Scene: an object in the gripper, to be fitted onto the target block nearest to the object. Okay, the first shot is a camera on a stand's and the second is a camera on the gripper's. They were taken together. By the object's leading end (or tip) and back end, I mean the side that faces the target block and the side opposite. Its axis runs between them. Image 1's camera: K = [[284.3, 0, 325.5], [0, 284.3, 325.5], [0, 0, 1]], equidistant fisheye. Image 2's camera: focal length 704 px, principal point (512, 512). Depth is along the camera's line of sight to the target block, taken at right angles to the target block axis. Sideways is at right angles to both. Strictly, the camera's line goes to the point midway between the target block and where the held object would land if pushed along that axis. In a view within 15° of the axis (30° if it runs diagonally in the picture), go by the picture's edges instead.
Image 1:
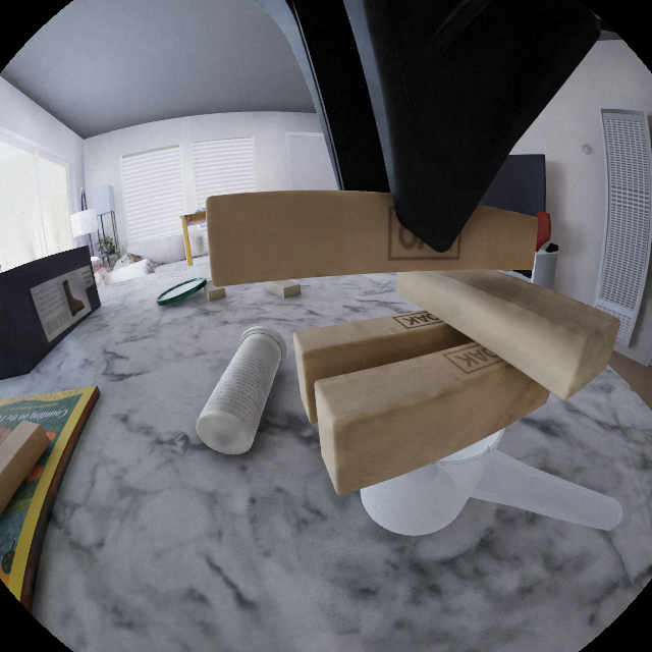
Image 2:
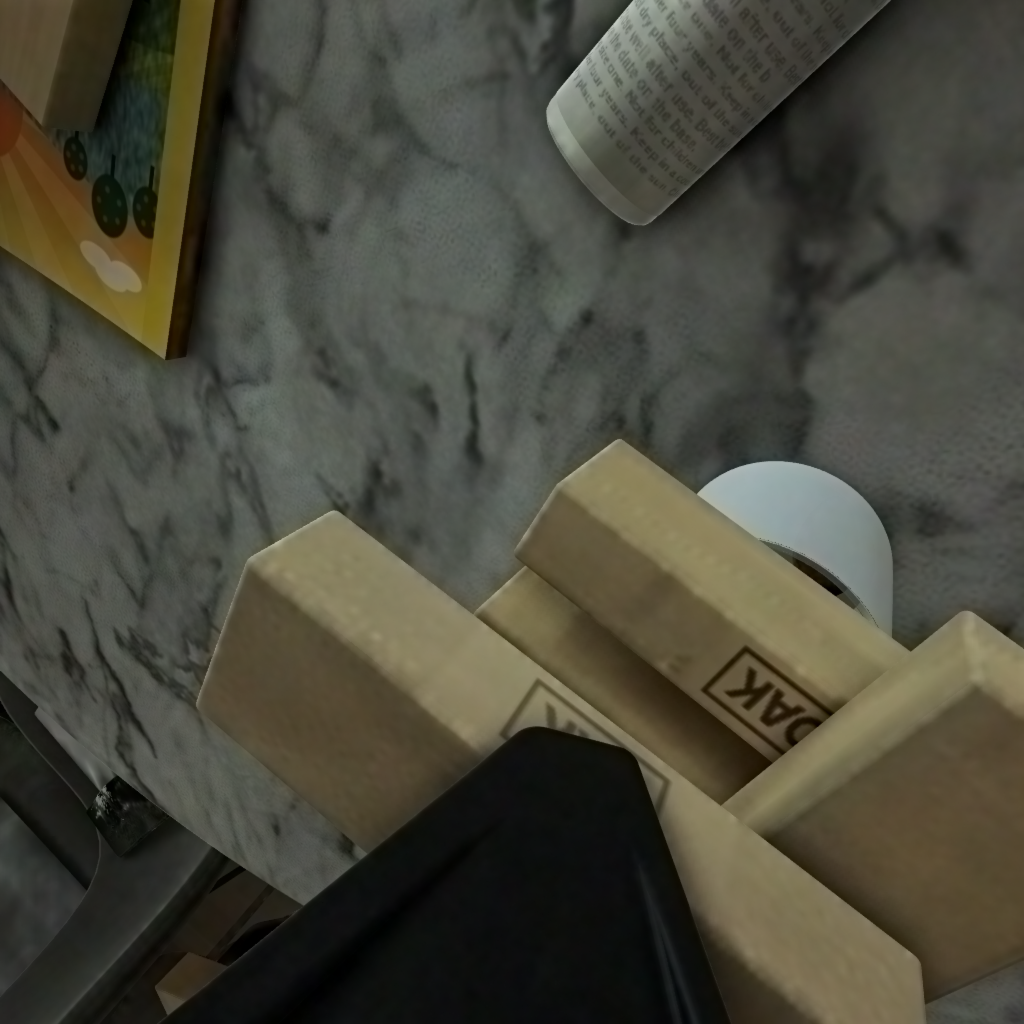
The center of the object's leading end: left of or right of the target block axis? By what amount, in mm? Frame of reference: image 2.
left, 1.5 mm
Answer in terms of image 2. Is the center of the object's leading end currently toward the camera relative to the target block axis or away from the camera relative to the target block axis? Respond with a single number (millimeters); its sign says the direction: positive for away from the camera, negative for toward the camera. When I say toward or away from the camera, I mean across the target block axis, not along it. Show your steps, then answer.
Image 2: leading end at (553, 777), target block at (663, 622)
Image 1: leading end at (393, 261), target block at (371, 327)
Let g be the gap along the axis, d the offset away from image 2's camera, and s the offset to the right in image 2
s ≈ -1.5 mm
In image 2 it looks 21.6 mm out along the axis: 0.54 g + 0.84 d + 0.01 s = 21.6
In image 1 it looks 15.0 mm out along the axis: 0.91 g - 0.35 d + 0.22 s = 15.0
Solving: g = 21.4 mm, d = 11.9 mm
Final answer: 11.9
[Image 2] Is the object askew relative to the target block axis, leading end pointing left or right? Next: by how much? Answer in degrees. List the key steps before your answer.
Leading end at (553, 777)
10 mm back along its center line: (518, 843)
If it were straight, that would be at (513, 840)
The difference has a component of 5.1 px right
At about 10.12 px/mm, that's 5.1 / 10.12 = 0.5 mm
Its back end leans asin(0.5 / 10) = 3° that way, so its leading end points left
Final answer: left, 3°
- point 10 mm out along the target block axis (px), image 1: (371, 294)
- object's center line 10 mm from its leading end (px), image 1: (395, 217)
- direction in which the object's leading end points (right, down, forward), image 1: [0.02, 0.93, 0.37]
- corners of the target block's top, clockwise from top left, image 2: (558, 479), (847, 700), (768, 765), (508, 557)
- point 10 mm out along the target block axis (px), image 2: (639, 661)
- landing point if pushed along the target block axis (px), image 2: (615, 678)
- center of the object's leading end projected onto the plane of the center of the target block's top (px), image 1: (391, 345)
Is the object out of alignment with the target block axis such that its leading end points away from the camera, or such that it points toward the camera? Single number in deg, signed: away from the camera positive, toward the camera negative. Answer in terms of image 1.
-2
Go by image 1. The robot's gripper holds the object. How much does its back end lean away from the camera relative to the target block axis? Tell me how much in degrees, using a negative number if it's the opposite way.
2
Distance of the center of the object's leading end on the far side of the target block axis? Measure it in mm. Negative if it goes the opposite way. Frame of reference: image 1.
-10.8
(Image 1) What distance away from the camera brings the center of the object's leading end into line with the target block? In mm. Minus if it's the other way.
10.8
